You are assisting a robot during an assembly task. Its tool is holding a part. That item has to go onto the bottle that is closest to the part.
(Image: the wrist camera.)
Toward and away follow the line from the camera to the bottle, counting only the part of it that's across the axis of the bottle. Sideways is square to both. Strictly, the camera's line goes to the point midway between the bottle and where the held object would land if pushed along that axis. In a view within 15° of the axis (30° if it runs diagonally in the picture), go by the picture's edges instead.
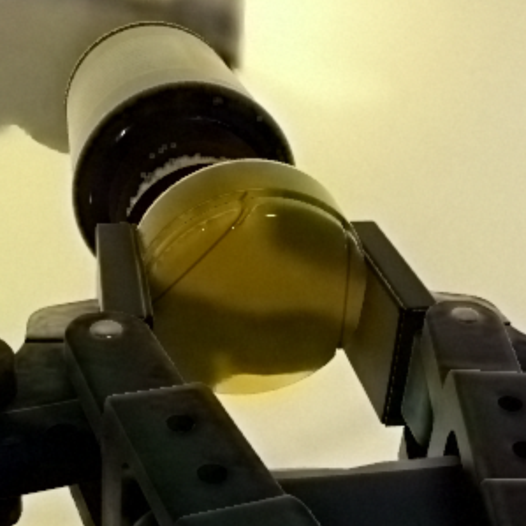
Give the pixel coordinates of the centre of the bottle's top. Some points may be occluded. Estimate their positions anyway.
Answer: (207, 244)

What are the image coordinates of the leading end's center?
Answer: (240, 257)

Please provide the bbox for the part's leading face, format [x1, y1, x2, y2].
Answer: [130, 159, 347, 343]

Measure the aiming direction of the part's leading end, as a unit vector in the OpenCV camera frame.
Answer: [-0.05, -0.49, 0.87]

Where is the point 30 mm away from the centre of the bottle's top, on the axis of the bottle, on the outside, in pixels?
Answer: (235, 319)

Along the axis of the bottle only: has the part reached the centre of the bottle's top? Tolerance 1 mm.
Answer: No

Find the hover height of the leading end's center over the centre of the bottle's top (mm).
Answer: 10.8

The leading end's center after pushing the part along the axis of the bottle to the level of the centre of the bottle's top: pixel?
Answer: (230, 233)

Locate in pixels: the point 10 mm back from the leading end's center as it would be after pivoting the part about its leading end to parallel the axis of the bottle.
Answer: (251, 281)

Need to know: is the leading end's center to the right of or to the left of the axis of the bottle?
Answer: Right

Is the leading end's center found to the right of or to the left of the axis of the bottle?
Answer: Right

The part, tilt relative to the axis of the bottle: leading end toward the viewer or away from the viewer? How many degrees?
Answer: 9° toward

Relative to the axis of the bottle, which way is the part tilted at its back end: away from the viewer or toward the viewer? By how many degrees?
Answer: 9° away
